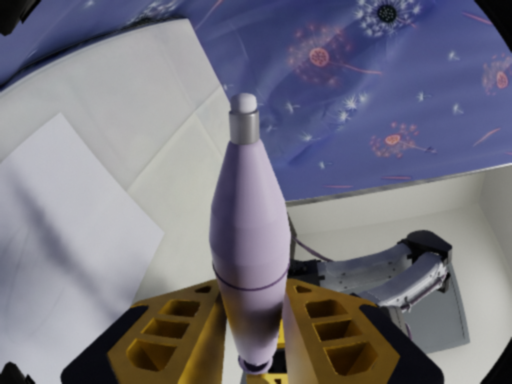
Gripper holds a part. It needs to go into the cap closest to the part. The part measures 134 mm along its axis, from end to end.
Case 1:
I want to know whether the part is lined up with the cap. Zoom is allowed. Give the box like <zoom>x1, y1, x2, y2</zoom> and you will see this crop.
<zoom>210, 284, 310, 384</zoom>
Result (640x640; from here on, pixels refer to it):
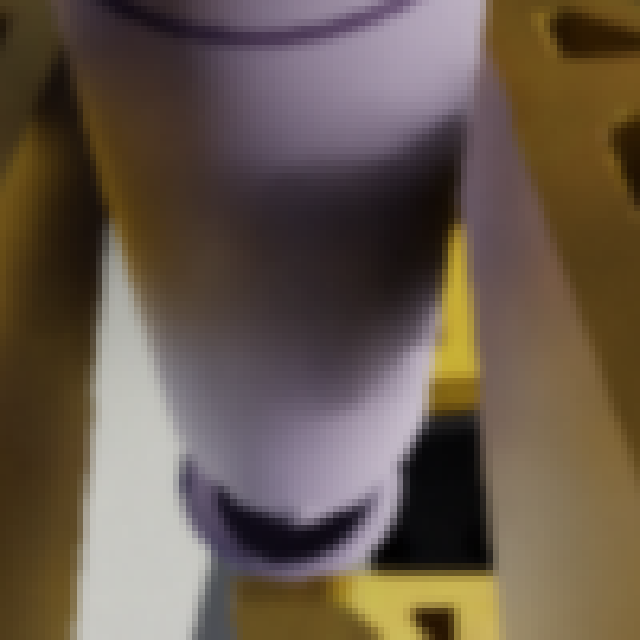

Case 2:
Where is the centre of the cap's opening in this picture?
(281, 478)

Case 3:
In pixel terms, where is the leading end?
(300, 441)

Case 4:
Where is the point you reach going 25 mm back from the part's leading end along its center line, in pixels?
(293, 351)

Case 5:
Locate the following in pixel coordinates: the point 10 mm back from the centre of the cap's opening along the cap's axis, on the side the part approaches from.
(263, 469)

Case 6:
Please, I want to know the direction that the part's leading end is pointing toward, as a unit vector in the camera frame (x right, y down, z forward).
[0.02, 0.83, 0.56]

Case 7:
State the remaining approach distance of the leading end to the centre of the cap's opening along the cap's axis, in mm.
Unclear when looking along the axis: roughly 4 to 21 mm. A side view would help.

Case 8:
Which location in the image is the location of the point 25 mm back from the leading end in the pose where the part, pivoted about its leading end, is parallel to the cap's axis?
(249, 407)

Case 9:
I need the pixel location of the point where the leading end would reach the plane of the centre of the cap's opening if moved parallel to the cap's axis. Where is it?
(323, 457)

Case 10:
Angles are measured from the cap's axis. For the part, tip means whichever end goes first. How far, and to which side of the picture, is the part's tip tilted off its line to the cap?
8° to the left

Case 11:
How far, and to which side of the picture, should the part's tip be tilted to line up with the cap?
8° to the right

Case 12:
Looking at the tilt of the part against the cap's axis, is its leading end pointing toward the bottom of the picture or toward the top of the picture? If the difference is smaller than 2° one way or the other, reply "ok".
down

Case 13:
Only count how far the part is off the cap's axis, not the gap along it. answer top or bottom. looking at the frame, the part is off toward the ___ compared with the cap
top

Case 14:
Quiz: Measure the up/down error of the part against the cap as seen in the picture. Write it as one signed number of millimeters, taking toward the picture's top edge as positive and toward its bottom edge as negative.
+2.1 mm

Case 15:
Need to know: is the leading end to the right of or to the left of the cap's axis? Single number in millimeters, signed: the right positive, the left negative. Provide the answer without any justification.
+4.3
